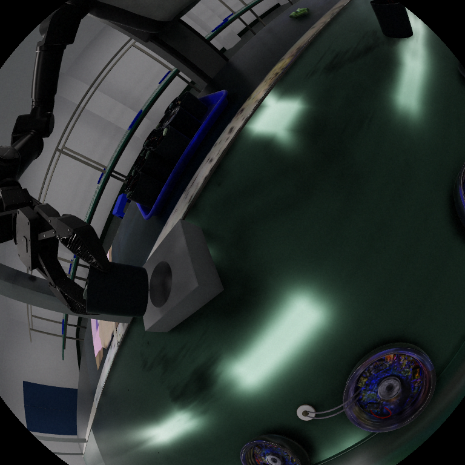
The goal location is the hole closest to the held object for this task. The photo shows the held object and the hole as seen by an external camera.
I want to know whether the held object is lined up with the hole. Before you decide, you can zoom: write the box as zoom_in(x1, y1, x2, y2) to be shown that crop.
zoom_in(80, 200, 230, 350)
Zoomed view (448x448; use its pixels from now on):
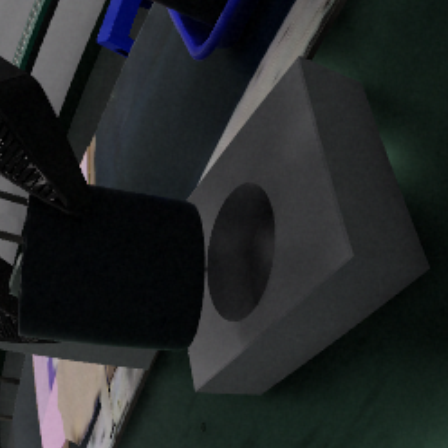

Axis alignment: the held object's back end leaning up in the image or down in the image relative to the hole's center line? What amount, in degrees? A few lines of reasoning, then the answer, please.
Leading end at [185, 276]
50 mm back along its center line: [68, 261]
If it were straight, that would be at [71, 252]
The difference has a component of 9.9 px down in the image
At about 2.57 px/mm, that's 9.9 / 2.57 = 3.9 mm
Its back end leans asin(3.9 / 50) = 4° that way, so its leading end points up in the image
So: Down, 4°

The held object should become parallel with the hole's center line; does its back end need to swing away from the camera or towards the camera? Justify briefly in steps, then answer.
If it were straight, the held object would be seen about 67° from end-on
It's seen about 75° from end-on
Its back end leans 75 - 67 = 8° away from the camera, so its leading end points towards the camera
So: Towards

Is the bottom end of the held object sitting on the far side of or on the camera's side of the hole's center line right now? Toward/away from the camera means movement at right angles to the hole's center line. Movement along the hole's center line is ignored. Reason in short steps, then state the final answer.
Leading end at [185, 276], hole at [237, 251]
Gap along the axis ≈ 26.0 mm
Pushed straight in, it lands at [239, 285]
Its miss has a component of 6.1 px towards the camera
Scale that way ≈ 1.05 px/mm
Offset = 6.1 / 1.05 = 5.8 mm
So: Camera's side

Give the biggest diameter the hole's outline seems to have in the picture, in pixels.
141 px

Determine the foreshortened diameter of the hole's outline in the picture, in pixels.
66 px

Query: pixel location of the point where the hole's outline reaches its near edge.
[273, 255]

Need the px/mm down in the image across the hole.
2.2

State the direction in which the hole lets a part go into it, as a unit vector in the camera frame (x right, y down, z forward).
[0.65, 0.31, 0.69]
